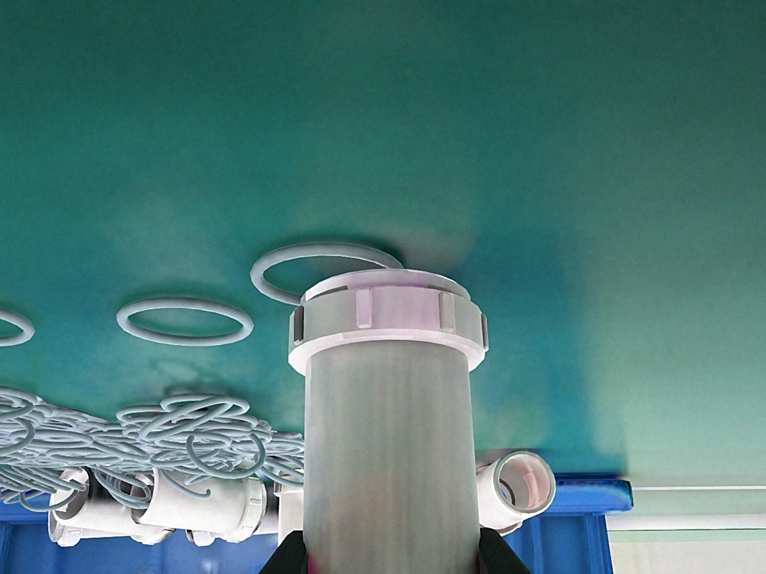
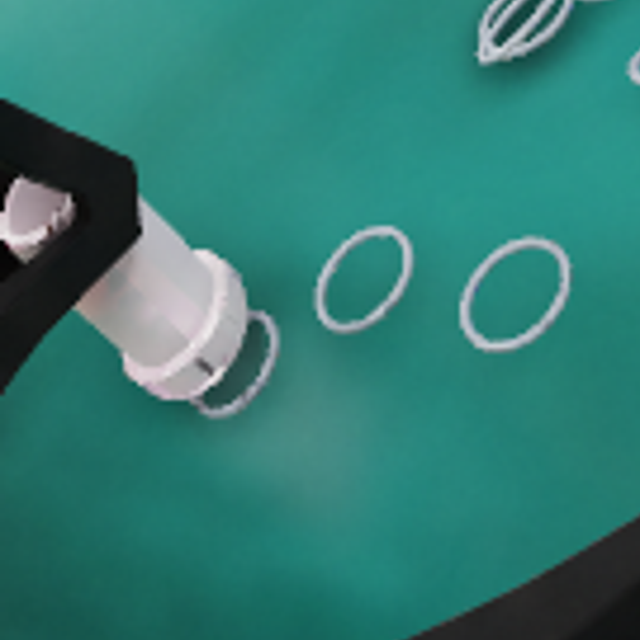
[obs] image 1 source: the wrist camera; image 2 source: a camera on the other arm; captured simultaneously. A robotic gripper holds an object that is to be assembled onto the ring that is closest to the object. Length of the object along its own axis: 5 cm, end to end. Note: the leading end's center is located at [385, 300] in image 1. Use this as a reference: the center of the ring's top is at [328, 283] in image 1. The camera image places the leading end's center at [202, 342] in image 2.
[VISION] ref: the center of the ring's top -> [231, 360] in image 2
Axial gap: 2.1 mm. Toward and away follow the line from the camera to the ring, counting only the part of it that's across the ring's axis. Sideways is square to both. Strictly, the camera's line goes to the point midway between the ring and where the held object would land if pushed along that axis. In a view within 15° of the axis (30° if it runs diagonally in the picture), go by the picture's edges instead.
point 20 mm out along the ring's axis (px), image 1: [326, 410]
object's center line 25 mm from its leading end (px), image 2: [125, 270]
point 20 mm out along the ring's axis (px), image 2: [170, 303]
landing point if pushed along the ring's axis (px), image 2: [208, 347]
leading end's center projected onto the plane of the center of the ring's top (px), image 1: [385, 287]
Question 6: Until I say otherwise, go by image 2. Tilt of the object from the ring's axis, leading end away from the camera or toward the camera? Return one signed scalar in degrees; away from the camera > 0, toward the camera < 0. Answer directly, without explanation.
0
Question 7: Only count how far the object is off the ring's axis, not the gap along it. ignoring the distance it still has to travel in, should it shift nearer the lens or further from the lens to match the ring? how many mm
nearer the lens, 9 mm
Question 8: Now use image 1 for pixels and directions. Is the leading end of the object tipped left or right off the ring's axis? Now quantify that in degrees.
1 deg left
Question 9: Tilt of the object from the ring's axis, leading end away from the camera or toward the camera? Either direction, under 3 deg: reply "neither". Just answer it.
neither
